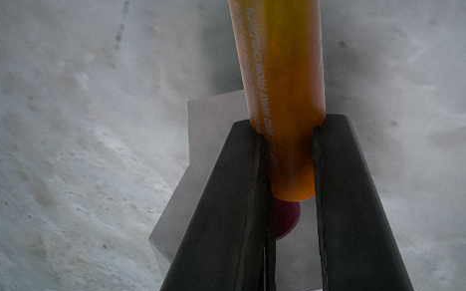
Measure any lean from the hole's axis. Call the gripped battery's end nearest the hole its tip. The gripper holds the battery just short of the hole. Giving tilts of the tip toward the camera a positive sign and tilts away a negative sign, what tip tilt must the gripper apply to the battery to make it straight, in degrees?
+5°

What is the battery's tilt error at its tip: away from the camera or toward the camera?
The tip is off by 5° away from the camera.

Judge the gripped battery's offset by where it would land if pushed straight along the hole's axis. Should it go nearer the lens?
No

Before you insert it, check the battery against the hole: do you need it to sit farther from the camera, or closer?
Farther

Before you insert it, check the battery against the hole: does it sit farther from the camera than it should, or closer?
Closer

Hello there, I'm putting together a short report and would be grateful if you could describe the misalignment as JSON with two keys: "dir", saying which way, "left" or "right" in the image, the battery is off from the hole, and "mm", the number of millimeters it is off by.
{"dir": "right", "mm": 5.9}
